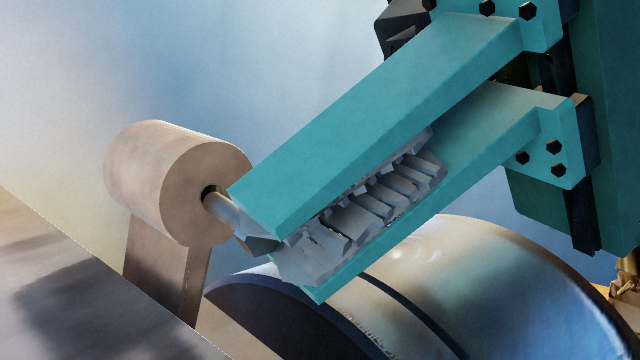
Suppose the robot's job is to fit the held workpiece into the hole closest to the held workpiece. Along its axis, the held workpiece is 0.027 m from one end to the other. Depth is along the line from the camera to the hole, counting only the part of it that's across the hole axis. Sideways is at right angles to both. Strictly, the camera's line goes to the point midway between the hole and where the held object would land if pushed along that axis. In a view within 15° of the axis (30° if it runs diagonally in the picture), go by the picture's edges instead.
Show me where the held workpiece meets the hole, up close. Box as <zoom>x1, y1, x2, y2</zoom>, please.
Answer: <zoom>160, 130, 270, 240</zoom>
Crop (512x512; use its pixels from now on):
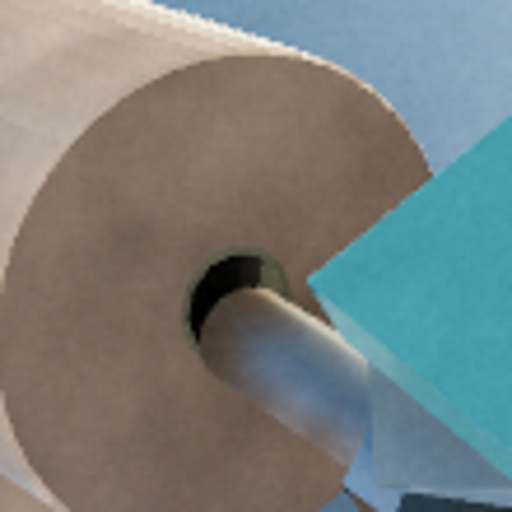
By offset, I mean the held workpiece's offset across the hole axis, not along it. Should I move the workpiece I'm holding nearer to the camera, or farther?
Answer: I should move it farther.
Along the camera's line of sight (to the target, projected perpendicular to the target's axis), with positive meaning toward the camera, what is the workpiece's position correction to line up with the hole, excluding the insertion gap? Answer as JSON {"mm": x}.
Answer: {"mm": -2}
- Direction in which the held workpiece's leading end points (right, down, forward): [-0.60, -0.27, 0.75]
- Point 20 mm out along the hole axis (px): [422, 395]
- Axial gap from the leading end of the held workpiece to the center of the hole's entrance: 0.006 m
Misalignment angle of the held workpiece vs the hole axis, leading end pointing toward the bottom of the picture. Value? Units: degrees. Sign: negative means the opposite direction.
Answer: -4
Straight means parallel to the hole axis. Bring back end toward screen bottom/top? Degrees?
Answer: Toward screen top, 4°
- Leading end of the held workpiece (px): [245, 335]
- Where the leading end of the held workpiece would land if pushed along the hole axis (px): [196, 311]
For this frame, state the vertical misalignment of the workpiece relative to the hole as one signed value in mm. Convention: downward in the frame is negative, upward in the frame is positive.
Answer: -1 mm
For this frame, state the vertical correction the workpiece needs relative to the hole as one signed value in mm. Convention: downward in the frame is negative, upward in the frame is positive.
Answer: +1 mm
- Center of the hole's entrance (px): [236, 306]
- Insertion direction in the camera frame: [-0.65, -0.23, 0.72]
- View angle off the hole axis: 34°
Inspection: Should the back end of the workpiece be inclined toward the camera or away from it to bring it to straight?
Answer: The back end should be inclined 2° away from the camera.
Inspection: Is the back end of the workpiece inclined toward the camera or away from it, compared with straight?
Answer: The back end is inclined 2° toward the camera.
